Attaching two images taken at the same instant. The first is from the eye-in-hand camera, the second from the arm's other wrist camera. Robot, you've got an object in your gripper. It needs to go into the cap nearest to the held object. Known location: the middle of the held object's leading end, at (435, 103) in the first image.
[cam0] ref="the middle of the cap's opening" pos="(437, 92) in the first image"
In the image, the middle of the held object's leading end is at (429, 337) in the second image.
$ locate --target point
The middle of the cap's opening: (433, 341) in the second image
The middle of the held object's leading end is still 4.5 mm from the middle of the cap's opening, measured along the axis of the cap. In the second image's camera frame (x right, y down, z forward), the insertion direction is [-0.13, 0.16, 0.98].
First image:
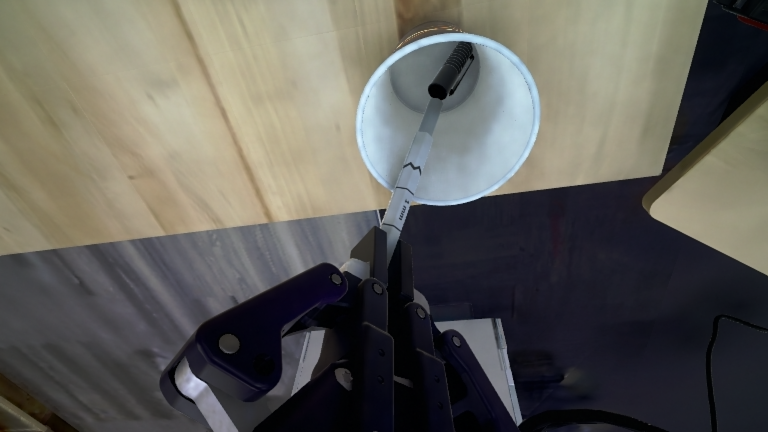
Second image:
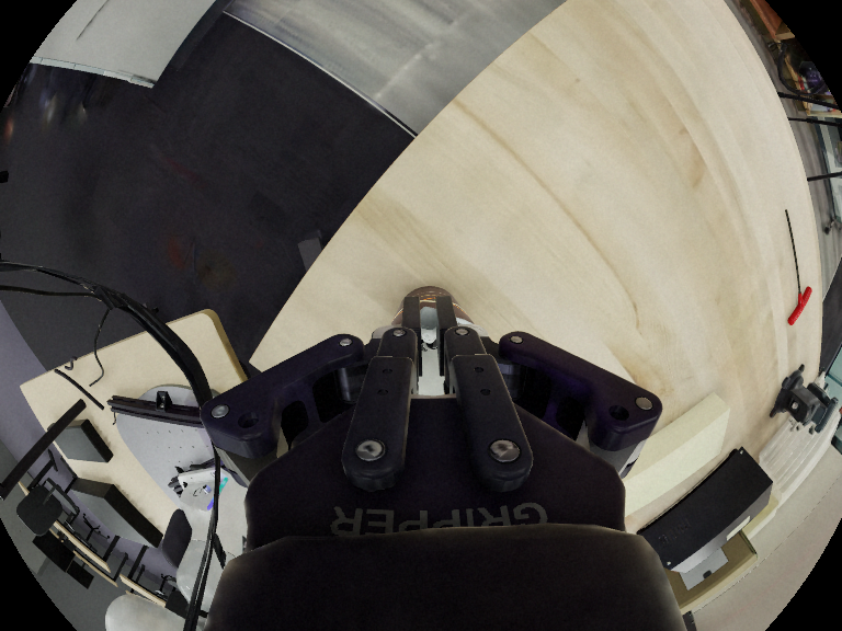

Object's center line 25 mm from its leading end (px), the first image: (424, 135)
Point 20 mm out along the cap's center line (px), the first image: (423, 113)
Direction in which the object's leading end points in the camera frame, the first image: [0.32, -0.85, 0.42]
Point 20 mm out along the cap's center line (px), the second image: (438, 339)
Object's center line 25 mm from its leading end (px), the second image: (429, 335)
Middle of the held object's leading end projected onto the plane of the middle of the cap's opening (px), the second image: (428, 338)
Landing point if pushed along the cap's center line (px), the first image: (438, 98)
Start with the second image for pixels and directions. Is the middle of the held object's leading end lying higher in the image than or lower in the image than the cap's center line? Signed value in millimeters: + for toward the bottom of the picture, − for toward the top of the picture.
-3
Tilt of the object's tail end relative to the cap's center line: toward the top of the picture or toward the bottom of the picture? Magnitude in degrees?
1 deg down
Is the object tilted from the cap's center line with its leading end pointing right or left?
Right
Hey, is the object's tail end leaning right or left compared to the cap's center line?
Left
